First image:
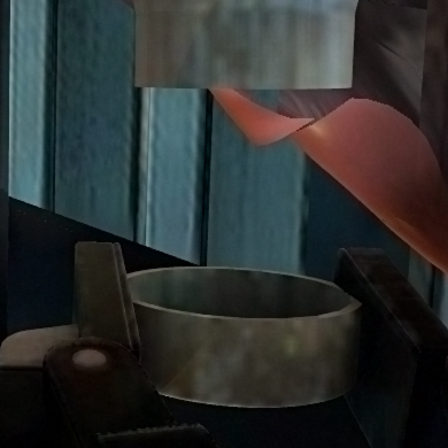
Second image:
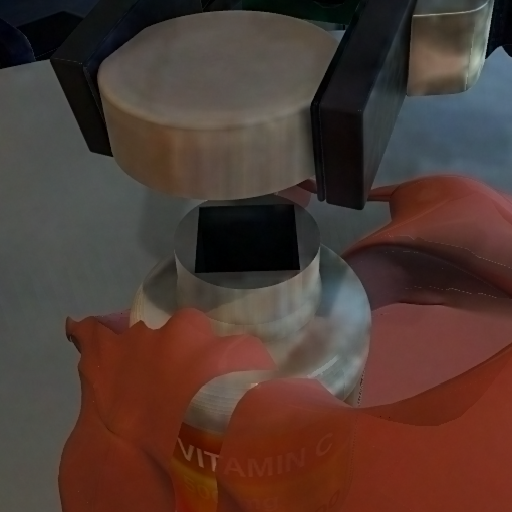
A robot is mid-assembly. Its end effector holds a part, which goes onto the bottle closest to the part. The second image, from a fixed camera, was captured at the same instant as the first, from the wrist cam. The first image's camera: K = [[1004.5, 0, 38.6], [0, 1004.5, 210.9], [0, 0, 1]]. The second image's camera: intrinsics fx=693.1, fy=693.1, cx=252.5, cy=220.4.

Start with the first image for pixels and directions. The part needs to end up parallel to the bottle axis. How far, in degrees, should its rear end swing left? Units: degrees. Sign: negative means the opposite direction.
-1
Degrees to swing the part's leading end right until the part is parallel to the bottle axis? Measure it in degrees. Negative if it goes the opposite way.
-1
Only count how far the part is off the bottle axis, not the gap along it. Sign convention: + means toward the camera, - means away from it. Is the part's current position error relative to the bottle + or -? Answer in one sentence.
The error is -.
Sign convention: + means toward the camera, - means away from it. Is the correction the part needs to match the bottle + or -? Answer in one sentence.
The correction is +.
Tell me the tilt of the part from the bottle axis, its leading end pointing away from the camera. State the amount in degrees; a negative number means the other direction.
1
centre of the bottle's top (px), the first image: (241, 86)
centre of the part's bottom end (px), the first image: (233, 290)
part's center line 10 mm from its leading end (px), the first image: (230, 351)
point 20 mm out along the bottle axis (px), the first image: (237, 222)
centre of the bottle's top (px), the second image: (246, 236)
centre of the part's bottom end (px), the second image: (227, 128)
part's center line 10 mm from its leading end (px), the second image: (223, 75)
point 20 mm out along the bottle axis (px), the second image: (243, 157)
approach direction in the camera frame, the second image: [0.03, 0.76, 0.64]
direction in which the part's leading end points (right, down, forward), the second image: [0.04, 0.77, 0.63]
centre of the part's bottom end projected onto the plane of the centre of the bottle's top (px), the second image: (236, 267)
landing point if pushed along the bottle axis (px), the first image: (239, 85)
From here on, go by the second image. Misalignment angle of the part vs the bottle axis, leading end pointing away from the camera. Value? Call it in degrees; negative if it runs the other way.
-1
